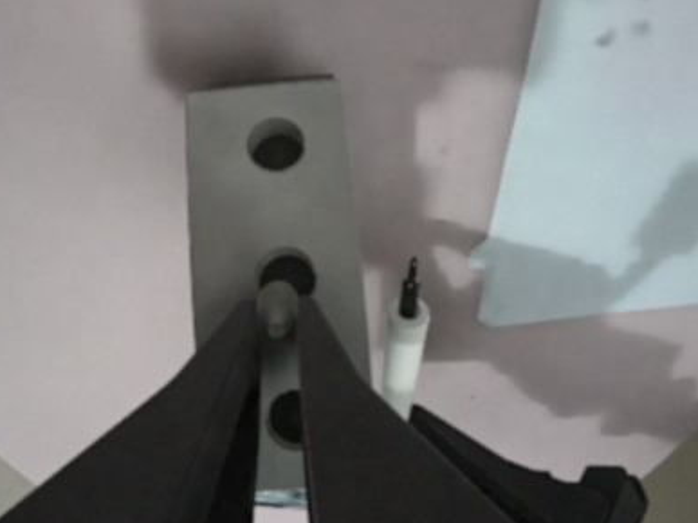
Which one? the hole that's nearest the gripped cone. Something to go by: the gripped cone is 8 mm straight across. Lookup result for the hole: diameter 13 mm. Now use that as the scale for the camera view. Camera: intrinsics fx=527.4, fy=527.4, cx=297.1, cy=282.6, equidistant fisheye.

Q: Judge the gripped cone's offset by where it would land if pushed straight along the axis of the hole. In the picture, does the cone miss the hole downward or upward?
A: It misses downward in the picture.
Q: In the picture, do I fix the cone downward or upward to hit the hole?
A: Fix it upward in the picture.
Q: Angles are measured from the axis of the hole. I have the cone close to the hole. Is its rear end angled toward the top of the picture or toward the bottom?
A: Bottom
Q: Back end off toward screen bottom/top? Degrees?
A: Toward screen bottom, 25°
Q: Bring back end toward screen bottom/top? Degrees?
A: Toward screen top, 25°
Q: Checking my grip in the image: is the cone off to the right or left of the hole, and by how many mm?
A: Left, 1 mm
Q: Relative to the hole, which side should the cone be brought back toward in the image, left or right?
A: Right
